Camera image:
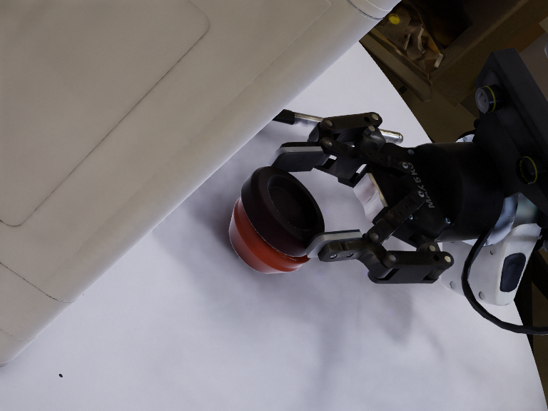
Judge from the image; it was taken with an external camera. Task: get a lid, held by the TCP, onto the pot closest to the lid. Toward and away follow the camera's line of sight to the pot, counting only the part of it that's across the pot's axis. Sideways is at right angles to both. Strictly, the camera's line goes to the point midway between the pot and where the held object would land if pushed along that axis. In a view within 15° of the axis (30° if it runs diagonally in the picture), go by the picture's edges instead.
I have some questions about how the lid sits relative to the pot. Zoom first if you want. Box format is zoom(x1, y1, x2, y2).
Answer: zoom(180, 140, 350, 310)
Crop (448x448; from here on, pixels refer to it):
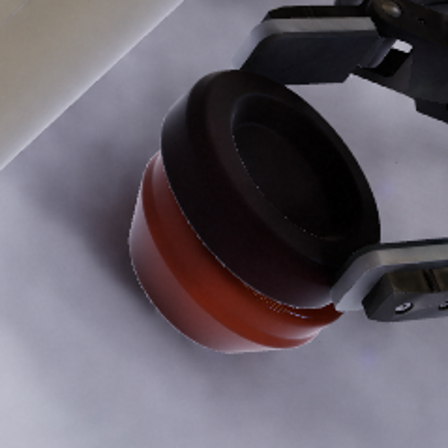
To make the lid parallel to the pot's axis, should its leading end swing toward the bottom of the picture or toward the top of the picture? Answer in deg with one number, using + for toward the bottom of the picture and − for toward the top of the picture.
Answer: 1
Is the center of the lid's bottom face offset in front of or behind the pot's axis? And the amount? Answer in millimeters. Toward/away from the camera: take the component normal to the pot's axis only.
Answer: 10.6 mm in front
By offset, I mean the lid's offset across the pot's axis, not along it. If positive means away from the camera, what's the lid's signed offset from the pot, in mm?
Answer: -10.6 mm
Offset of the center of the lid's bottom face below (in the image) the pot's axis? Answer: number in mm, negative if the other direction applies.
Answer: -5.3
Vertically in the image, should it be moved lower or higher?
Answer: Lower
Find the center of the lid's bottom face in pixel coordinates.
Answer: (252, 203)
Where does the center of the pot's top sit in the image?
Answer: (266, 218)
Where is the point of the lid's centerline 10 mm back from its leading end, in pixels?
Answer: (278, 182)
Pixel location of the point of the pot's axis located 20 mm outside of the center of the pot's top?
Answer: (317, 175)
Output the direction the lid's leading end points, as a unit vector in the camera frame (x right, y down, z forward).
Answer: [-0.67, 0.55, 0.50]
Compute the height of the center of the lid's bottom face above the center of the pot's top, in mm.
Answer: 5.9
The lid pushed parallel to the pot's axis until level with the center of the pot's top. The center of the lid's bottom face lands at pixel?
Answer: (238, 216)
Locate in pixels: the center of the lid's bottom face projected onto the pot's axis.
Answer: (281, 205)
